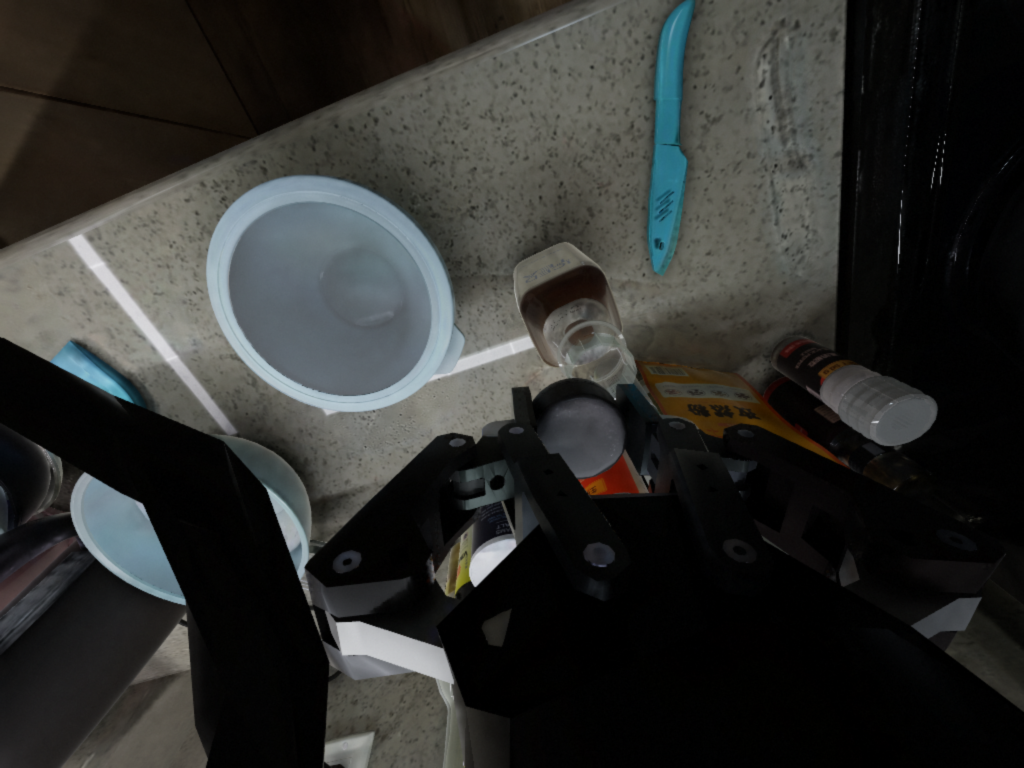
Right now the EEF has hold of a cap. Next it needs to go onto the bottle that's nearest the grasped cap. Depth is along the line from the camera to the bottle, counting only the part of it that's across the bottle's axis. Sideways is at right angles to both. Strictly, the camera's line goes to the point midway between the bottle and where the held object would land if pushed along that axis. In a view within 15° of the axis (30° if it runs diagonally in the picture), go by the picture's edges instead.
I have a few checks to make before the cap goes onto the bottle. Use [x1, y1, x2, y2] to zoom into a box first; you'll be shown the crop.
[420, 290, 650, 520]
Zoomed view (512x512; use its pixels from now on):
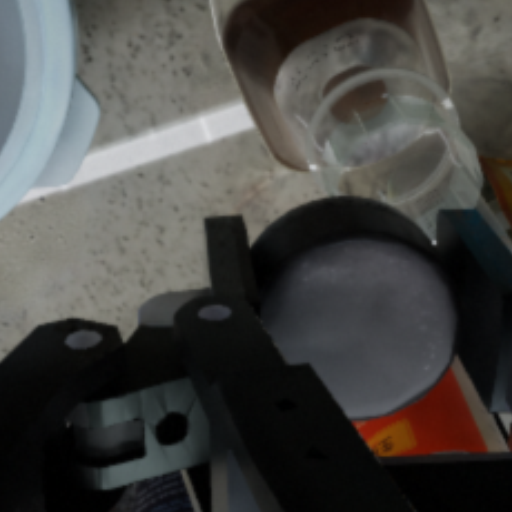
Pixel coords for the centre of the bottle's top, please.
(406, 189)
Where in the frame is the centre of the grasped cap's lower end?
(338, 289)
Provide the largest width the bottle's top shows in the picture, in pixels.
158 px
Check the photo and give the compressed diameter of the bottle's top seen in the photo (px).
133 px
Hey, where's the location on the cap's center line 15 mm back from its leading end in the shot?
(353, 326)
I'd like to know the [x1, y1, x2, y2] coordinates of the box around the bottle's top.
[329, 118, 483, 255]
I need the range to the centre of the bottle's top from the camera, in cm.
20.1 cm
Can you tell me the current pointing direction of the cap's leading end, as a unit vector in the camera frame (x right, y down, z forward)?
[-0.03, -0.35, 0.94]
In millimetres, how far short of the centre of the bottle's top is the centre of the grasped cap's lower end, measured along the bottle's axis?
31.3 mm
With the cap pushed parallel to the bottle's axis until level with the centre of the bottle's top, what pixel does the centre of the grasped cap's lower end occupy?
(315, 217)
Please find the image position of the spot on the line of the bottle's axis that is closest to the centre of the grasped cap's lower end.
(444, 258)
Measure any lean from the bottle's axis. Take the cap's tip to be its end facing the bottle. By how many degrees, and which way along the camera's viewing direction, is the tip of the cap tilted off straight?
5° away from the camera
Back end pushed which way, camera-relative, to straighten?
Away from the camera.
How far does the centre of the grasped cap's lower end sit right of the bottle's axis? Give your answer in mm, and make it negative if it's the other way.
-20.9
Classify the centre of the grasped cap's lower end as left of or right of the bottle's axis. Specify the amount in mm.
Left, 20.9 mm
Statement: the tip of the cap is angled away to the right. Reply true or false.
false
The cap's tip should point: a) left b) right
b
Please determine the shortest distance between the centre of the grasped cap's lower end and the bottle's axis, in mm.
21.0 mm
